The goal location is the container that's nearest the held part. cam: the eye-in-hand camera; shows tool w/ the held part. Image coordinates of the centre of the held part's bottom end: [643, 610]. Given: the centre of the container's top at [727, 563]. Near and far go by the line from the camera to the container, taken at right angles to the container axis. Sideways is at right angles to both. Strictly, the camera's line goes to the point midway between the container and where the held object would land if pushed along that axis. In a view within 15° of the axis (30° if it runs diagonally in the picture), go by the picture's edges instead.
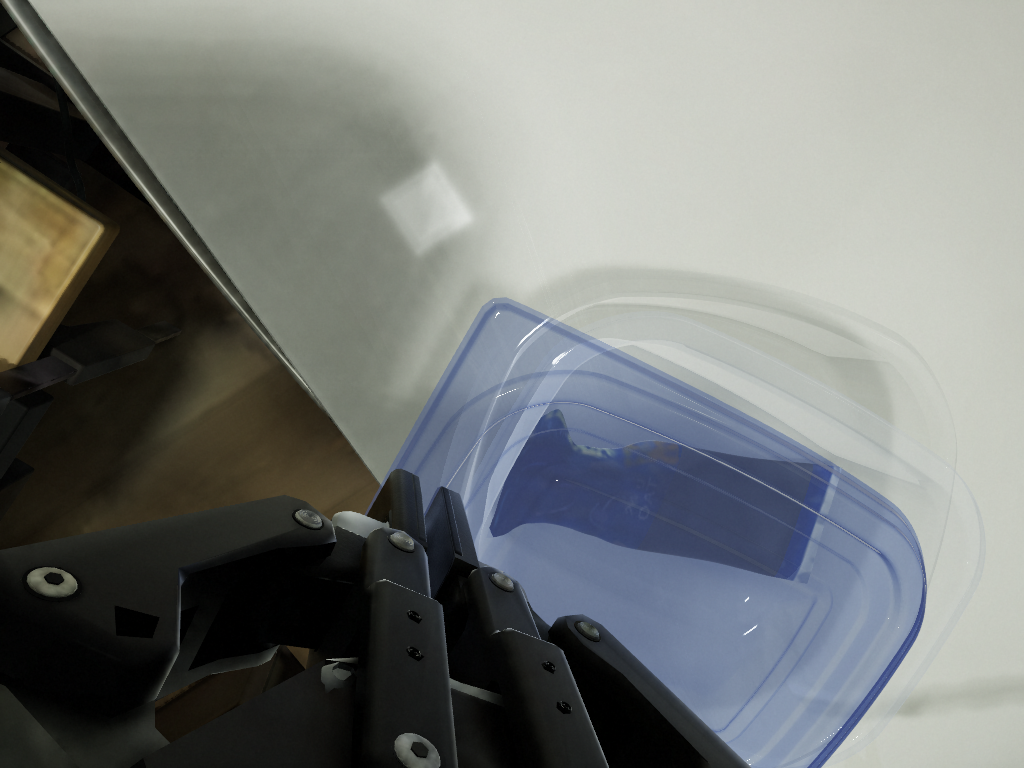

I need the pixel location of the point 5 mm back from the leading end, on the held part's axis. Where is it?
[648, 620]
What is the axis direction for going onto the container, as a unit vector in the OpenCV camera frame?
[-0.09, -0.20, 0.98]
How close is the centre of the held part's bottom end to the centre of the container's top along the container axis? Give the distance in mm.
11 mm
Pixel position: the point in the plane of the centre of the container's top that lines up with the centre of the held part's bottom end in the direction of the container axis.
[633, 592]
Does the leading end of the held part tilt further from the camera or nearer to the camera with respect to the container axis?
Nearer
